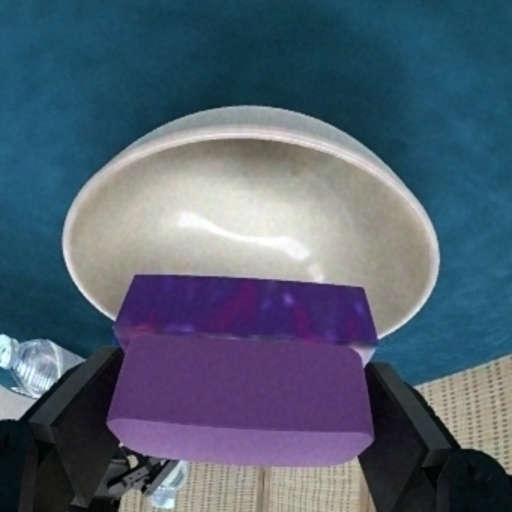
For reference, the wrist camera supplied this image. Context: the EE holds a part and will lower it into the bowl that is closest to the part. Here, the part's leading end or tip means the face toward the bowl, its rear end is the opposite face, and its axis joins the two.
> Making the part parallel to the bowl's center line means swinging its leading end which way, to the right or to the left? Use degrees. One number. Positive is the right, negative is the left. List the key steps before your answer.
Leading end at [247, 318]
30 mm back along its center line: [241, 413]
If it were straight, that would be at [239, 422]
The difference has a component of 1.5 px to the right
At about 4.03 px/mm, that's 1.5 / 4.03 = 0.4 mm
Its rear end leans asin(0.4 / 30) = 1° that way, so its leading end points to the left
Answer: 1

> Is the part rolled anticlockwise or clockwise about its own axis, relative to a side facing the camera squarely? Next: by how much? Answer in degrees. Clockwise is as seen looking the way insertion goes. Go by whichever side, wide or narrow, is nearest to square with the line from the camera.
0 degrees

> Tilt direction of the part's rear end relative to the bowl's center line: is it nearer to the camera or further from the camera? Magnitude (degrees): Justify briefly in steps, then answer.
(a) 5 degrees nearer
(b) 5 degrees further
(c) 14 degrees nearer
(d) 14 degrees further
If it were straight, the part would be seen about 63° from end-on
It's seen about 49° from end-on
Its rear end leans 63 - 49 = 14° nearer to the camera, so its leading end points further from the camera
Answer: c

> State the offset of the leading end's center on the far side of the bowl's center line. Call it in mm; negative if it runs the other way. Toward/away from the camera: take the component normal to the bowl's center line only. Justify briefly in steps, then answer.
Leading end at [247, 318], bowl at [247, 299]
Gap along the axis ≈ 9.3 mm
Pushed straight in, it lands at [249, 291]
Its miss has a component of 8.3 px nearer to the camera
Scale that way ≈ 1.64 px/mm
Offset = 8.3 / 1.64 = 5.1 mm
Answer: -5.1
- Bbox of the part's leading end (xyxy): [133, 274, 365, 354]
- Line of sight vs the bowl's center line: 60 degrees
